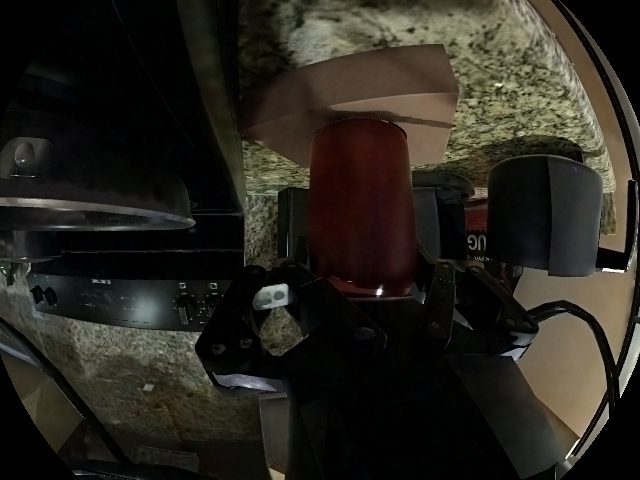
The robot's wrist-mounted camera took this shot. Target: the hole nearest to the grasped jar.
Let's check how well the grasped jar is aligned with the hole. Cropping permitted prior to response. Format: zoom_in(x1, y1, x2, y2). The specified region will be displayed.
zoom_in(220, 50, 490, 320)
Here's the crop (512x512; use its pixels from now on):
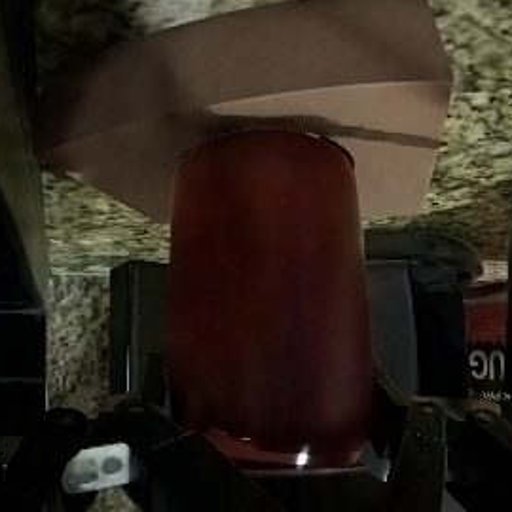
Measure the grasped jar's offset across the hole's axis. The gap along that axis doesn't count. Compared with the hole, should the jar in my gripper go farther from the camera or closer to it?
It should go farther from the camera.
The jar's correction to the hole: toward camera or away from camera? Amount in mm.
Away from camera, 8.6 mm.
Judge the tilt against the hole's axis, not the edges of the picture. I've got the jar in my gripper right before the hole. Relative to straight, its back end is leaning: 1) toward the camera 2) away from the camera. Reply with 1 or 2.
1
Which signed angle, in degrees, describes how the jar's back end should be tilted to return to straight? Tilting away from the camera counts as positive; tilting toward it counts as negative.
+7.9°
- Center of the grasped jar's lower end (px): (263, 177)
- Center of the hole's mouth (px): (265, 171)
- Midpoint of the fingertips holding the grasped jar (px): (260, 369)
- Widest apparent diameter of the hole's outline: 179 px
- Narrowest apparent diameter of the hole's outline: 73 px
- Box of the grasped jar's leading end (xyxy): [177, 125, 349, 214]
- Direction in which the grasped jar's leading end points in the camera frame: [0.02, -0.99, 0.14]
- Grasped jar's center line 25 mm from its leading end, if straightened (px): (266, 236)
